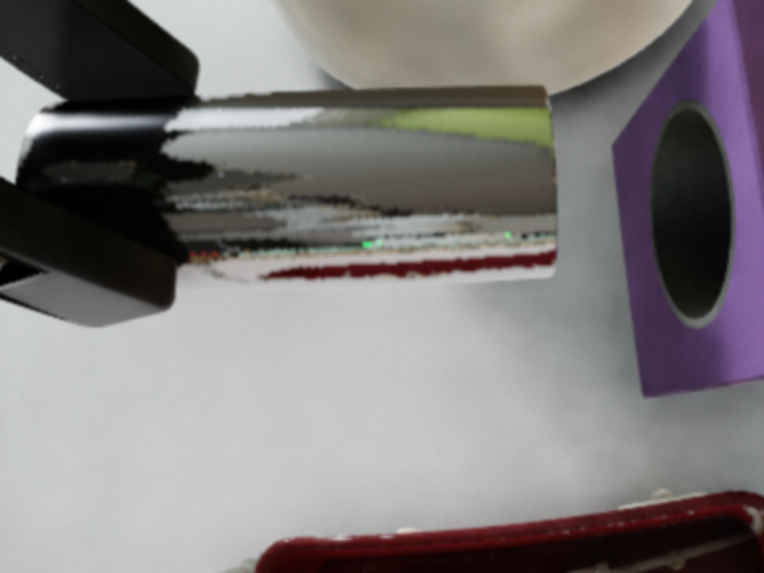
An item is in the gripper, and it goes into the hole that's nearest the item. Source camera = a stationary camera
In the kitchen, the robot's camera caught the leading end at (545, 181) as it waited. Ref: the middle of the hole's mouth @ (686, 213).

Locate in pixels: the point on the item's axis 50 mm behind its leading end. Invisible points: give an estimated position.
(215, 192)
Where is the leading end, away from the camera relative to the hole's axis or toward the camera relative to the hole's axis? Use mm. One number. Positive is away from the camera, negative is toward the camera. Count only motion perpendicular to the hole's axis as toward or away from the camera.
2.9
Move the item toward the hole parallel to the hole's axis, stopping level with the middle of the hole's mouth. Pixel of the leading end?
(678, 179)
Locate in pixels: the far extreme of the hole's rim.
(652, 212)
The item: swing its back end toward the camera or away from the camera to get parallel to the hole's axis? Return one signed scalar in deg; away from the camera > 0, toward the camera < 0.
-5
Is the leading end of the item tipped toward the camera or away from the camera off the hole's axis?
Toward
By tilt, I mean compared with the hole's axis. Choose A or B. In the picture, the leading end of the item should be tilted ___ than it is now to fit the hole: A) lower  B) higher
A
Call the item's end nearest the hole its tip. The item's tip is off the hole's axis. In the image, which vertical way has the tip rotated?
Up
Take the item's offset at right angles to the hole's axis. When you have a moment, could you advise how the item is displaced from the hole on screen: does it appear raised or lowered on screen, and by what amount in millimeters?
Raised, 5.4 mm
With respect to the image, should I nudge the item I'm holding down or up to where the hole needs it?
down
